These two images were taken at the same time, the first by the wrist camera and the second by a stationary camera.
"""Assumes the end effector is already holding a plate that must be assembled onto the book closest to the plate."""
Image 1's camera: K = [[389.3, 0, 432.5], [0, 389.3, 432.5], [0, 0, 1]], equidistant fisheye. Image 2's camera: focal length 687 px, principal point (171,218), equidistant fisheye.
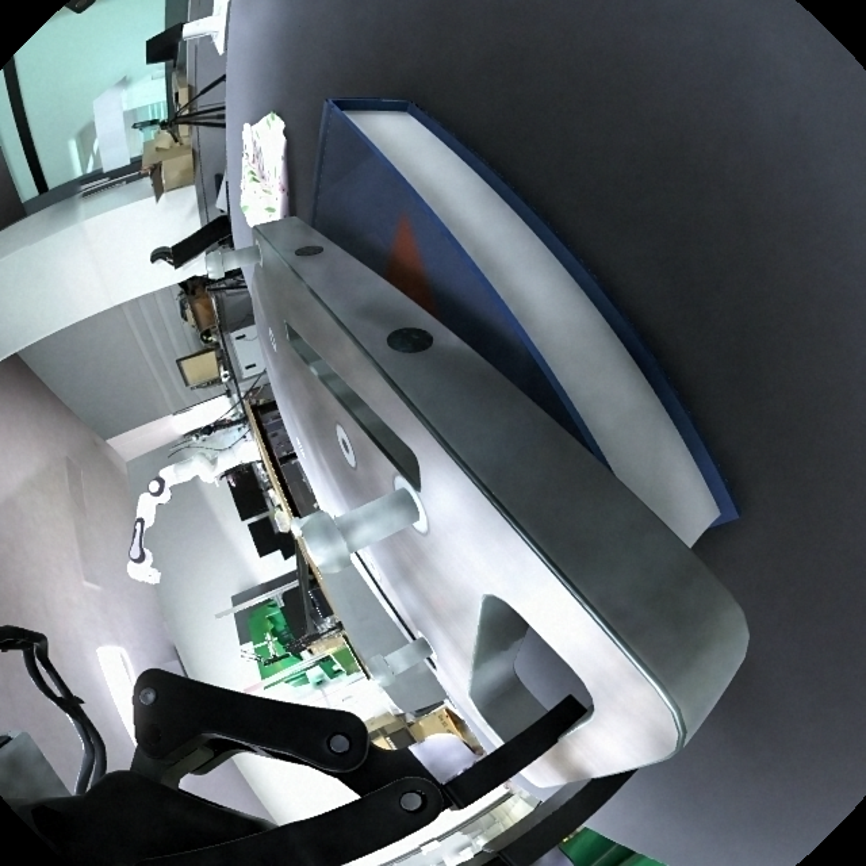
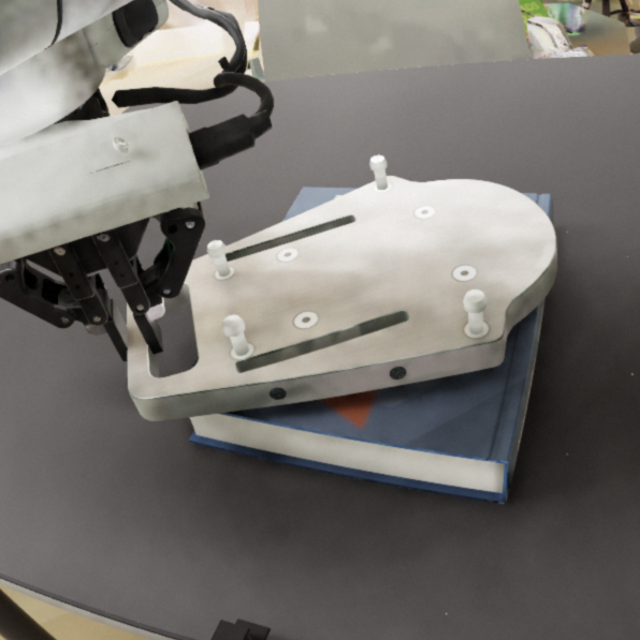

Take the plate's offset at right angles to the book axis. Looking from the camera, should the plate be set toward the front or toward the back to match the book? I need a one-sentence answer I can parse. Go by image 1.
It should be set toward the back.
